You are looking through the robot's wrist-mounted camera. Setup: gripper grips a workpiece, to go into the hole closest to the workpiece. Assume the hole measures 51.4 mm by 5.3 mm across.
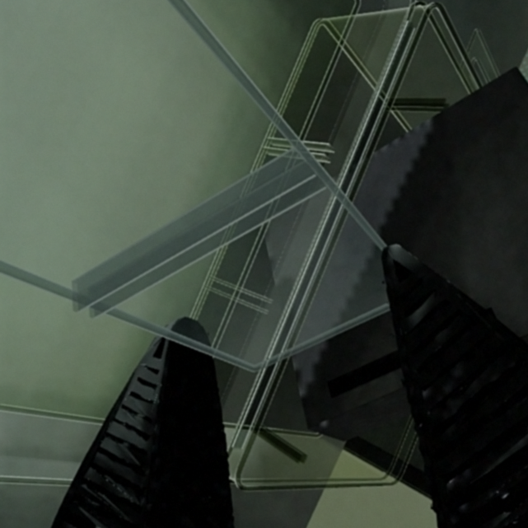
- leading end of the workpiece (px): x=333, y=333
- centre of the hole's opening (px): x=407, y=355
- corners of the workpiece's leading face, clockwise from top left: x=253, y=367, x=422, y=288, x=424, y=294, x=254, y=372
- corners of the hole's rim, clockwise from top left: x=327, y=382, x=491, y=307, x=499, y=324, x=331, y=398
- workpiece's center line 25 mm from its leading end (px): x=281, y=299
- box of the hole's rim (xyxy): [327, 307, 499, 398]
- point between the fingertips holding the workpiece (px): x=280, y=278
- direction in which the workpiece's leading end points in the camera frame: [0.45, 0.32, 0.83]
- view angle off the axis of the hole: 27 degrees
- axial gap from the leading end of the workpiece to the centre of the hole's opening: 26.9 mm
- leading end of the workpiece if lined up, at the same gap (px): x=366, y=322
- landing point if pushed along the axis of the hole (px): x=378, y=363

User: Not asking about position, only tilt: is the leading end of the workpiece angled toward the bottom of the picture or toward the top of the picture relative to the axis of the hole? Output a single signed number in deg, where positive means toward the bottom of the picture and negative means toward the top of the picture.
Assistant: -3

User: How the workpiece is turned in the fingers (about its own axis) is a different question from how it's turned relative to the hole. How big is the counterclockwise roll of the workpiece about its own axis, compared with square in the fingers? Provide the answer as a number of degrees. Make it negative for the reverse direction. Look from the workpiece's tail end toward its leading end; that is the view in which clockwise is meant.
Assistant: 9

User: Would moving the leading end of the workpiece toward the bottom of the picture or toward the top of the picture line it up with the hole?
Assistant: up

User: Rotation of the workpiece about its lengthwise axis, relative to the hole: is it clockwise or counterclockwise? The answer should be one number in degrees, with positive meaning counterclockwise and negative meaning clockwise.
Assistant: 0

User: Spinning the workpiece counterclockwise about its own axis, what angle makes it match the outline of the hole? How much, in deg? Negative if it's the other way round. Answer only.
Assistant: 0
